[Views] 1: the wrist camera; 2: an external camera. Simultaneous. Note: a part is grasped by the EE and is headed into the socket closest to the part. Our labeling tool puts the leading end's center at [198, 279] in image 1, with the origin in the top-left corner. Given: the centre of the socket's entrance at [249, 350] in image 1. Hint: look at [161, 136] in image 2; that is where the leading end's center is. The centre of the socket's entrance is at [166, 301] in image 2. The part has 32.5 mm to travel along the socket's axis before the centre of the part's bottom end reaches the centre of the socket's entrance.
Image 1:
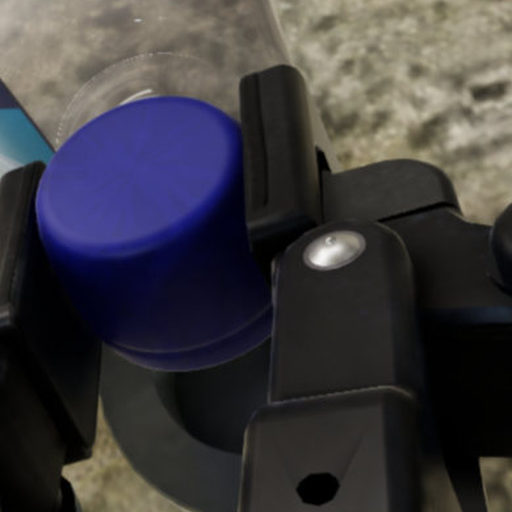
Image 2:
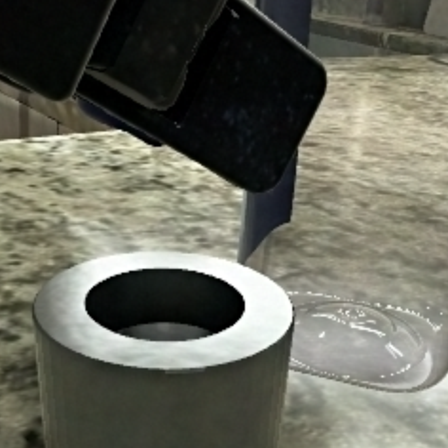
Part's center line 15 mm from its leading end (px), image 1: [161, 204]
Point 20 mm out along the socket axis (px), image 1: [217, 303]
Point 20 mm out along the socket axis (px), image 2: [168, 204]
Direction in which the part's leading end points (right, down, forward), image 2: [-0.30, 0.88, 0.36]
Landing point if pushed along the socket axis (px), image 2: [159, 303]
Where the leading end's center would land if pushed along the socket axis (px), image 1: [254, 359]

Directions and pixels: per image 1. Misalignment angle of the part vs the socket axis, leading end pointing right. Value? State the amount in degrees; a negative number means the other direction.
+2

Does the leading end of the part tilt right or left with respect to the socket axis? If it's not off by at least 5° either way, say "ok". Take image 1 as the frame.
ok

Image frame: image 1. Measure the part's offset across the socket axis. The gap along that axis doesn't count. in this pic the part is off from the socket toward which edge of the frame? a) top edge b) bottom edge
b

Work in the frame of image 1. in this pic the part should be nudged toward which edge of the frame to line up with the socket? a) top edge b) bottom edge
a

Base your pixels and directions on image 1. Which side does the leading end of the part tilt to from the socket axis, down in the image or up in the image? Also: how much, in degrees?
Down, 16°

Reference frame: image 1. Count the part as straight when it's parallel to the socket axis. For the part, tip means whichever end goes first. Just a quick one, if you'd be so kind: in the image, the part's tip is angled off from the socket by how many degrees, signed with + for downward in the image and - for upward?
+16°
